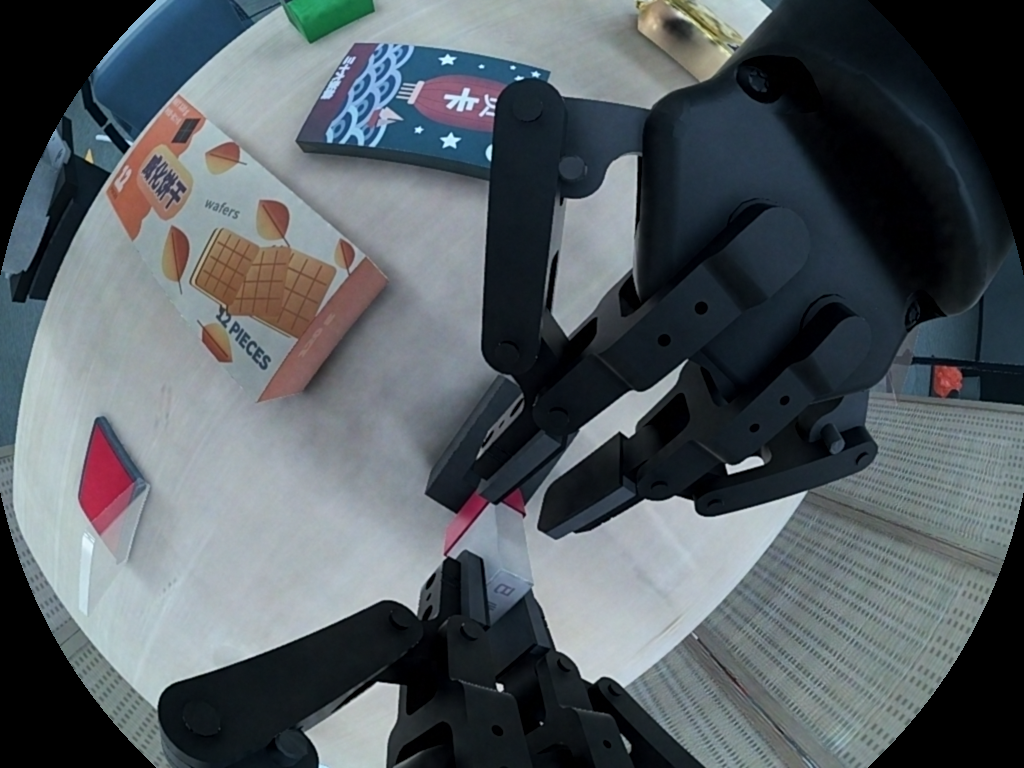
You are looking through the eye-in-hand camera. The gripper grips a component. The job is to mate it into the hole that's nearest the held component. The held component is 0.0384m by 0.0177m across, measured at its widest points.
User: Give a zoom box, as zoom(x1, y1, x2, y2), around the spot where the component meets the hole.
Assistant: zoom(270, 320, 550, 600)
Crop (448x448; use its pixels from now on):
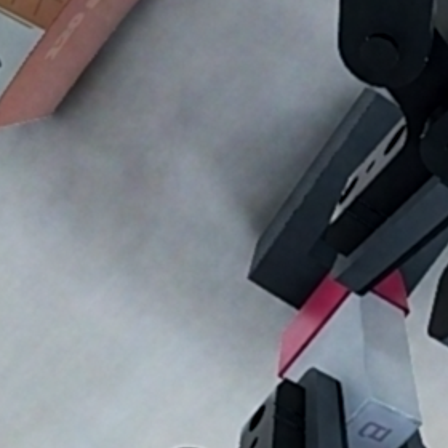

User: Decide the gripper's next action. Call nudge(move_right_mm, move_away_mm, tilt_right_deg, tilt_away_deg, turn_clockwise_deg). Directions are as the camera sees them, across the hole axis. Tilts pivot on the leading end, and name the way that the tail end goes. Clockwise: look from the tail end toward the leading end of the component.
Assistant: nudge(16.4, -22.6, 3, -6, 0)

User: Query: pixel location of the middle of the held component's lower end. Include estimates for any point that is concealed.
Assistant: (339, 304)

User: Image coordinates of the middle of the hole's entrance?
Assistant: (374, 218)

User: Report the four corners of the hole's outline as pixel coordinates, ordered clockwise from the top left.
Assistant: (386, 142), (443, 181), (363, 290), (306, 254)

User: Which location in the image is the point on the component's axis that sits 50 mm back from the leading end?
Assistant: (346, 413)

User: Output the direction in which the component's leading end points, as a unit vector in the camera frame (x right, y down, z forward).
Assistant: [-0.10, -0.18, 0.98]

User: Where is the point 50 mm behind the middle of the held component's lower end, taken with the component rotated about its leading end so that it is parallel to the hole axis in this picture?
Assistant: (352, 393)

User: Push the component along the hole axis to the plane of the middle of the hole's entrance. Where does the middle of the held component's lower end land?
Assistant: (339, 298)
